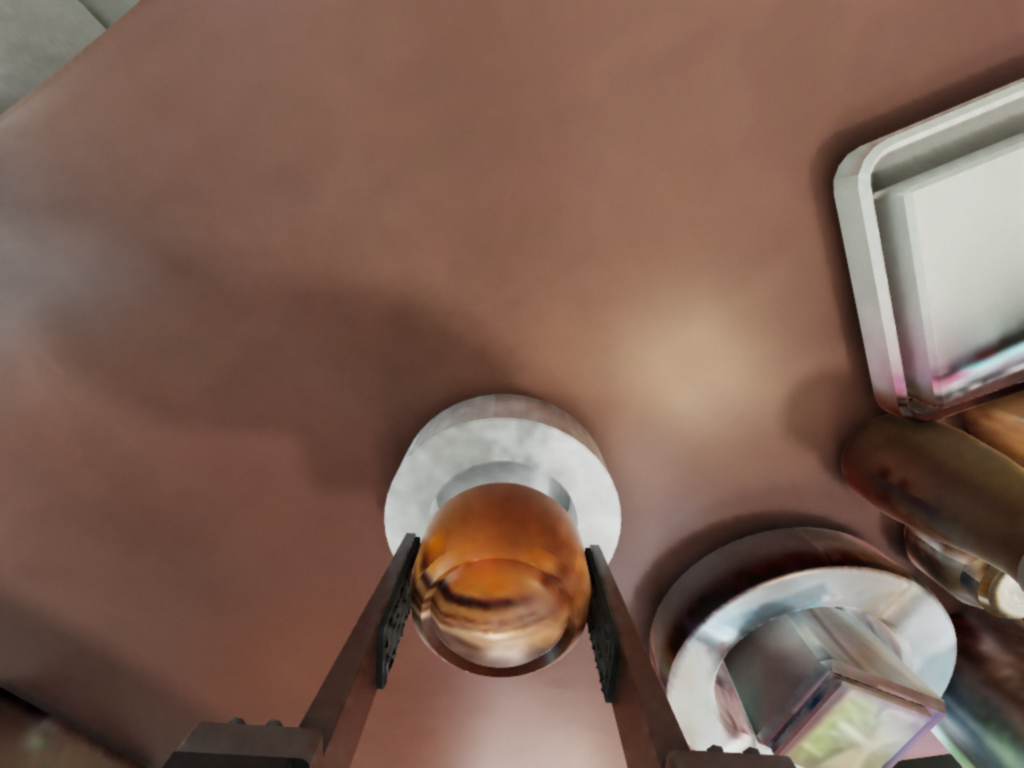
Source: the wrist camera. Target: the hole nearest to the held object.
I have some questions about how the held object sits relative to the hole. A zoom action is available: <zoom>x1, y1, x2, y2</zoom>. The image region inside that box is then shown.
<zoom>360, 360, 710, 710</zoom>
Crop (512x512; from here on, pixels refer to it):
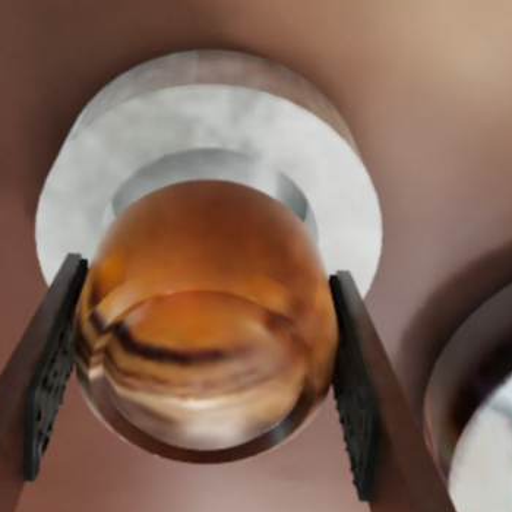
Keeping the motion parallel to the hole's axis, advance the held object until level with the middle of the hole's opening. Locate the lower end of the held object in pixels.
(209, 229)
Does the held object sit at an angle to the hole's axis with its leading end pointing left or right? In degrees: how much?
1° right
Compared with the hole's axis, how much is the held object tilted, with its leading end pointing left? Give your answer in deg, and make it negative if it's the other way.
-1
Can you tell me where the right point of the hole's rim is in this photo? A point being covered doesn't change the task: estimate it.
(318, 247)
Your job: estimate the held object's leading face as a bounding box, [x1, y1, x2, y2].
[102, 176, 316, 354]
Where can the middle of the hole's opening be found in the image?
(209, 245)
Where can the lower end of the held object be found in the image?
(208, 270)
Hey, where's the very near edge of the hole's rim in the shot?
(211, 147)
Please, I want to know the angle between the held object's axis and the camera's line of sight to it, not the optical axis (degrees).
39
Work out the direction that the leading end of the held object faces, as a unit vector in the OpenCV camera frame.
[0.01, -0.32, 0.95]
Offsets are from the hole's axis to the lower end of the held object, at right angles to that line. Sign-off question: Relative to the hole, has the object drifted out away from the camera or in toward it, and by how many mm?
In toward the camera, 6 mm
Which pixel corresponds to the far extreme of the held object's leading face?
(206, 354)
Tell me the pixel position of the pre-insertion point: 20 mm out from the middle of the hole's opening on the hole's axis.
(207, 287)
